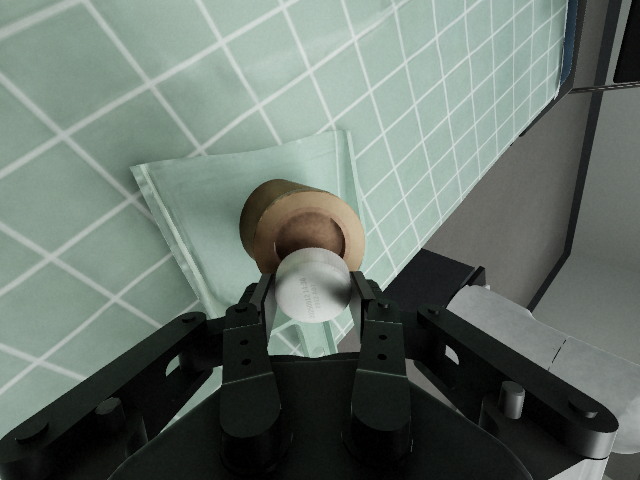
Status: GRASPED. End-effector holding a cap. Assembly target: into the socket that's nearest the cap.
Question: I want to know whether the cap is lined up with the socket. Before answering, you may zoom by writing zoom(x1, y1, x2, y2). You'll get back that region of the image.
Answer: zoom(200, 160, 380, 340)
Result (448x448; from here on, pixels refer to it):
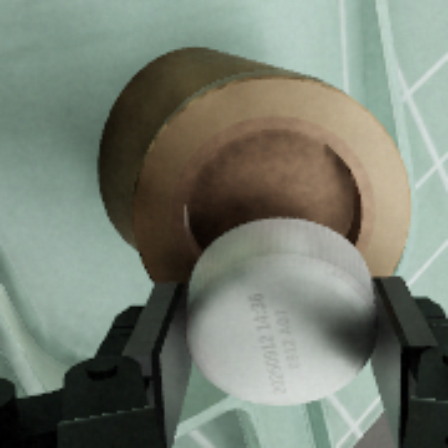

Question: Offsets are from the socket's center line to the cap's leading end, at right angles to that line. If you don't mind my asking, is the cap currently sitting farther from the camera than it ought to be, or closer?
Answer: farther

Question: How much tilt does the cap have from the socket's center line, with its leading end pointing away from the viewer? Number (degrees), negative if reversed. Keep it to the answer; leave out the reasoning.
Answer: -14

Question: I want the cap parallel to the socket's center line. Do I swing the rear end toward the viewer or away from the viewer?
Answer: toward

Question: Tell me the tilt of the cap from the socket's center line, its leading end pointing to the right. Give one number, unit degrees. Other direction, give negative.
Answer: 7

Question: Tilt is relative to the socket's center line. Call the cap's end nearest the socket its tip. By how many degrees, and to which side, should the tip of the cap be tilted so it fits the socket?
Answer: 7° to the left

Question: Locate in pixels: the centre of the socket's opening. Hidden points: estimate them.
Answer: [274, 217]

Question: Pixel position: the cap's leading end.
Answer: [280, 293]

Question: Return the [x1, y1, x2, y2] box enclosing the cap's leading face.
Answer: [189, 216, 371, 359]

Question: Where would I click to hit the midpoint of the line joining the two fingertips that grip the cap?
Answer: [280, 329]

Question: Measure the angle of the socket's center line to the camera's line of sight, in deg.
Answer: 18

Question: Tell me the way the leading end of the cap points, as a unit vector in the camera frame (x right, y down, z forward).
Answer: [-0.04, -0.52, 0.86]

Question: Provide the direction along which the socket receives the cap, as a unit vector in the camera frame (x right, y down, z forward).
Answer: [-0.11, -0.28, 0.96]

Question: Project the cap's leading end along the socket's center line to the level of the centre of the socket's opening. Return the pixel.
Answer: [276, 273]

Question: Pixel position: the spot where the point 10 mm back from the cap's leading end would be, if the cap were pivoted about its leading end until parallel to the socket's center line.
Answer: [284, 312]
